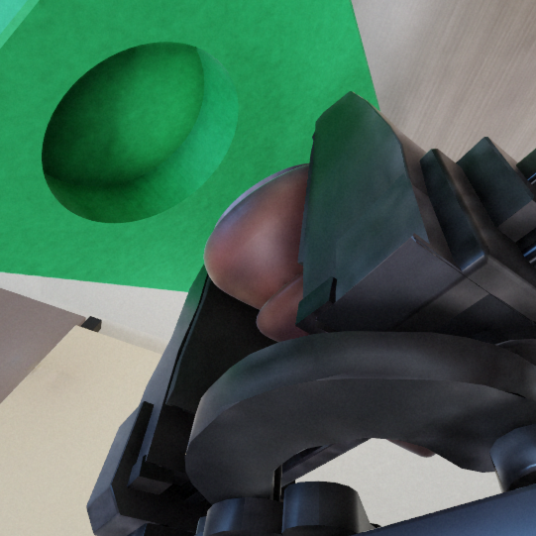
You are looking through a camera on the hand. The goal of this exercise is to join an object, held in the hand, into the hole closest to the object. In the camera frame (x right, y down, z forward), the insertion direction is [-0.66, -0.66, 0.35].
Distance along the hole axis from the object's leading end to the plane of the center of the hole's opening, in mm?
17.2 mm
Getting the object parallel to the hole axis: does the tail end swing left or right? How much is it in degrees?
Right, 11°
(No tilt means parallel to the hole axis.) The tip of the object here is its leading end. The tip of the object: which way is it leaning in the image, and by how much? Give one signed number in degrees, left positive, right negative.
-11°
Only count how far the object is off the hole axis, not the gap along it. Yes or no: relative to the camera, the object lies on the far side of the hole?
Yes
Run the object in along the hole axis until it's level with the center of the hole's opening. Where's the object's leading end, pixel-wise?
(222, 159)
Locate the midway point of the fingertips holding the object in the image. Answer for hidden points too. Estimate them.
(302, 218)
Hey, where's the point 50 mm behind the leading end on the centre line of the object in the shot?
(429, 445)
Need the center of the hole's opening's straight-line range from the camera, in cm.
7.8 cm
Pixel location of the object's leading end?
(273, 209)
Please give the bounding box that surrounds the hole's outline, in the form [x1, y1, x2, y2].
[42, 41, 238, 223]
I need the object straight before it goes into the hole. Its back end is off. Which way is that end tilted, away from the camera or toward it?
Away from the camera.
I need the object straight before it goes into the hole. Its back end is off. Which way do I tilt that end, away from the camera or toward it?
Toward the camera.
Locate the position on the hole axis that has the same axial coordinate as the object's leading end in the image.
(211, 206)
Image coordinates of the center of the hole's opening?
(155, 144)
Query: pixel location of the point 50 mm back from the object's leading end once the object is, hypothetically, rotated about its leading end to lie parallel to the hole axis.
(475, 411)
